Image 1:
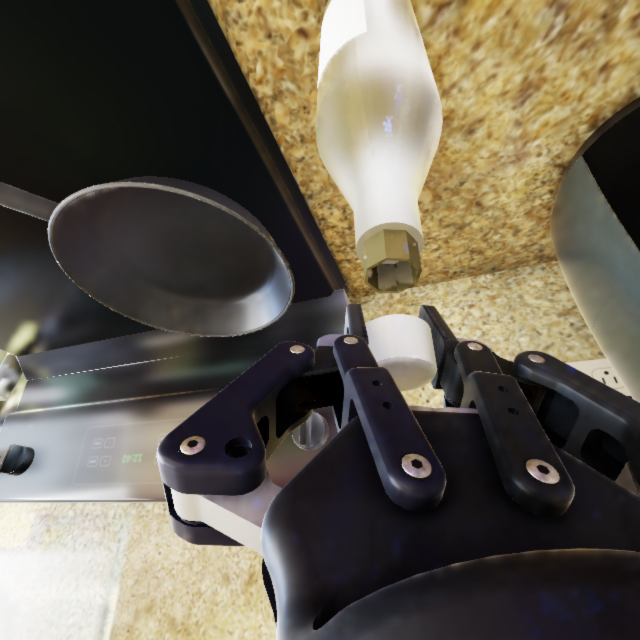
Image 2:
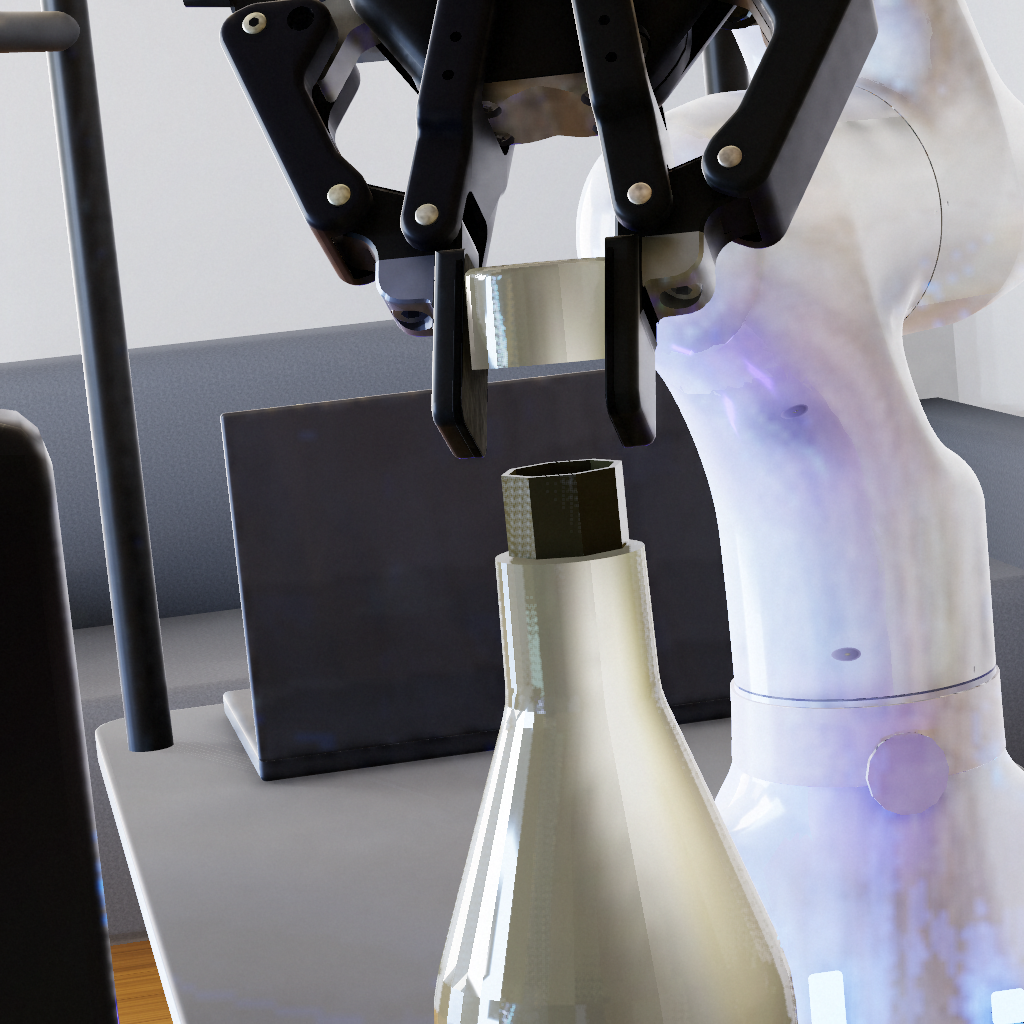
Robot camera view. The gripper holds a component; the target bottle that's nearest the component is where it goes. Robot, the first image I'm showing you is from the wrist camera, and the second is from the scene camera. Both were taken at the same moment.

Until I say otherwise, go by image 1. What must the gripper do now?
Swing the component's tail end 4 degrees farther from the camera, pivoting on its leading end. Shift the component 1.7 mm right and 12.1 mm closer to the camera. Then push it straight on.
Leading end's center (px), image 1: (394, 335)
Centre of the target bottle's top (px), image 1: (392, 276)
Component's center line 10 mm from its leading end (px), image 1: (396, 355)
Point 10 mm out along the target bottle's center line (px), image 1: (394, 295)
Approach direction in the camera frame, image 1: [0.03, -0.84, 0.53]
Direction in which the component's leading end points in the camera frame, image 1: [0.03, -0.80, 0.59]
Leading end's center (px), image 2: (547, 362)
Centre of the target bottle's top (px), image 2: (561, 468)
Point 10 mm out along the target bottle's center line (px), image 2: (556, 419)
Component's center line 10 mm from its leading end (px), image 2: (542, 312)
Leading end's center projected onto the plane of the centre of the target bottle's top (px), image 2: (558, 475)
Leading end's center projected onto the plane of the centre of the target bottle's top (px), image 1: (390, 293)
